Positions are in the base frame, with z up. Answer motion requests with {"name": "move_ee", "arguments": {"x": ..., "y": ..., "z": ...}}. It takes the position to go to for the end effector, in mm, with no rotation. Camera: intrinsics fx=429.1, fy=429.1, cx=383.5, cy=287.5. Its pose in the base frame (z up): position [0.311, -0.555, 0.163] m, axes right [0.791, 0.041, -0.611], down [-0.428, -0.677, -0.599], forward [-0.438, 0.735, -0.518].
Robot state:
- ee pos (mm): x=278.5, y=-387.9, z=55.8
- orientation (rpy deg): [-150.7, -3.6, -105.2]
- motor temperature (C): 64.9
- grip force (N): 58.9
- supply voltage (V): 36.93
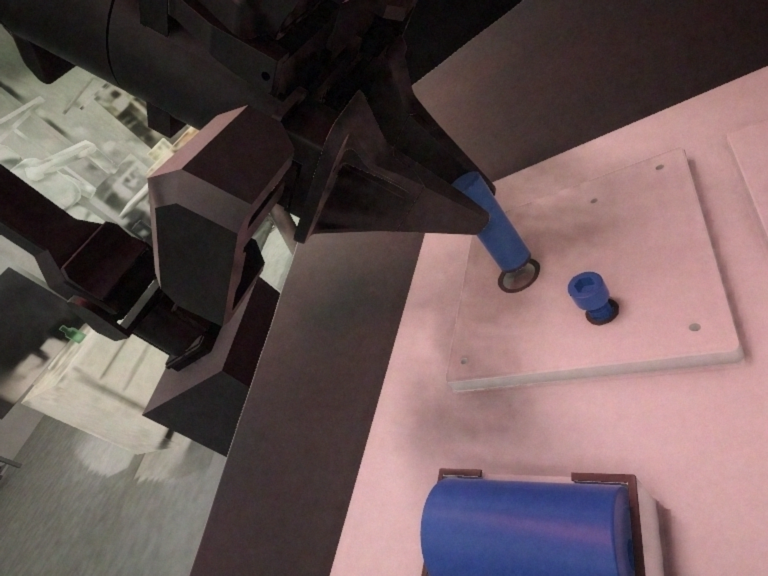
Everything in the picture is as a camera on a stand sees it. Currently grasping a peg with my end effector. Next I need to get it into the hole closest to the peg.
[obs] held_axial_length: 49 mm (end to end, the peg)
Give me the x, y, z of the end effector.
x=278.5, y=-387.9, z=55.8
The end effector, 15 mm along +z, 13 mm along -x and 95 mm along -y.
{"name": "move_ee", "arguments": {"x": 265.5, "y": -482.9, "z": 70.8}}
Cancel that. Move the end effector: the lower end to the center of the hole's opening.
{"name": "move_ee", "arguments": {"x": 275.4, "y": -387.7, "z": 46.8}}
